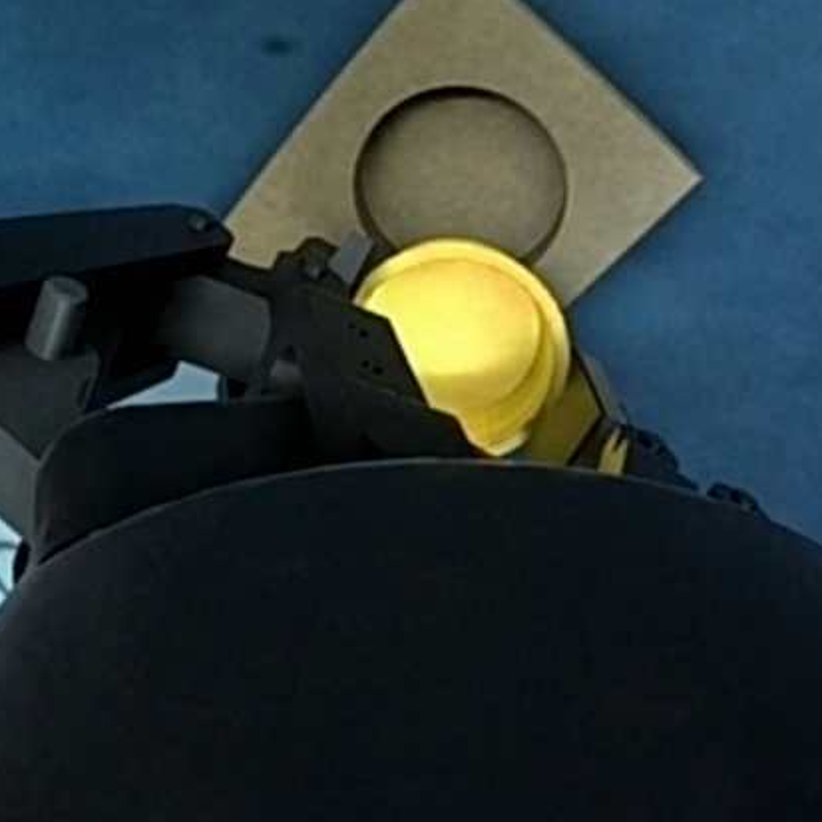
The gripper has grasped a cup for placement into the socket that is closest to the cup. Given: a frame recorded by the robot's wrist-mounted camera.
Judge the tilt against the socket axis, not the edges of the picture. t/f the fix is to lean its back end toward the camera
false
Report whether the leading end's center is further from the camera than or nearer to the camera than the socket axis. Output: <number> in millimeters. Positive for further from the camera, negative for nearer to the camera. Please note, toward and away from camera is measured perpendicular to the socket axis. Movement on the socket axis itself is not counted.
+28.8
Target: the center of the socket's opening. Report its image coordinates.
(459, 192)
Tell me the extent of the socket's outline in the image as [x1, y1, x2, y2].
[352, 85, 567, 290]
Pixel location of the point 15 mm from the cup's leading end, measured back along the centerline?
(451, 354)
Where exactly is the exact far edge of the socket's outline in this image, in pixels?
(438, 288)
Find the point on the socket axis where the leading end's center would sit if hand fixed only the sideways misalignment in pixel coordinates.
(456, 203)
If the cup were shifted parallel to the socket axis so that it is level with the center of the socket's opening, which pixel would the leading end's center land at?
(455, 314)
